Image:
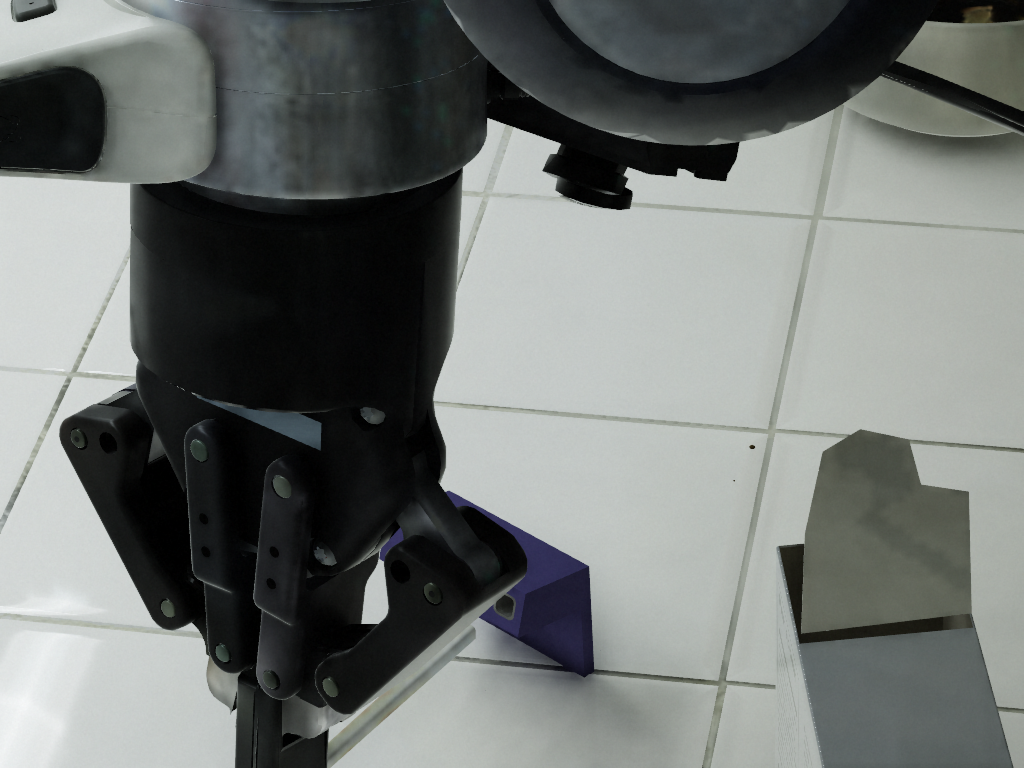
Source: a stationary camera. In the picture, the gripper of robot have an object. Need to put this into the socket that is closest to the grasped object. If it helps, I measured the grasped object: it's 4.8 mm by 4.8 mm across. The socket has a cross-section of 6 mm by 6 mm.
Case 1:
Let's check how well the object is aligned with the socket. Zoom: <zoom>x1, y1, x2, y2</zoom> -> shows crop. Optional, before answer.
<zoom>370, 560, 510, 700</zoom>
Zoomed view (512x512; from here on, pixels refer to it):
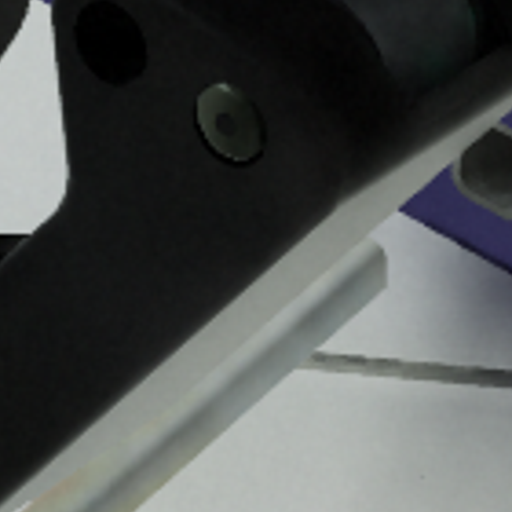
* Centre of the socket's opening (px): [492, 165]
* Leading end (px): [360, 257]
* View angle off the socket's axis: 44.8 deg
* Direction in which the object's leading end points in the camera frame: [0.60, -0.50, 0.63]
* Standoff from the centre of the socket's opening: 1.6 cm
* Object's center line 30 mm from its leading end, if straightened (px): [84, 379]
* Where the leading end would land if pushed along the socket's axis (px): [504, 194]

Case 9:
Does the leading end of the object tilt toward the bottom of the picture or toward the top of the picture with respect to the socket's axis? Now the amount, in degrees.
Up, 14.6 deg

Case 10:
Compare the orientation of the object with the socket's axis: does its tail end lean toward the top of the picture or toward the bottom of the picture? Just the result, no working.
Down

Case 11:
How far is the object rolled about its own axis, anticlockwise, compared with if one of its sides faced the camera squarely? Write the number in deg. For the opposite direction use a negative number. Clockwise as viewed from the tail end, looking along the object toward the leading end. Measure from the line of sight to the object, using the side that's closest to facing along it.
34.6

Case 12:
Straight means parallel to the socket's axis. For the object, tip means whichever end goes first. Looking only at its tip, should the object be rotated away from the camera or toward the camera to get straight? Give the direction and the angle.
Away from the camera, 7.3°

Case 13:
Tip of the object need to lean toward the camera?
No

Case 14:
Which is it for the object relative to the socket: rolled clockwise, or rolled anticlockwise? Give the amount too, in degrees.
Clockwise, 0.4 deg
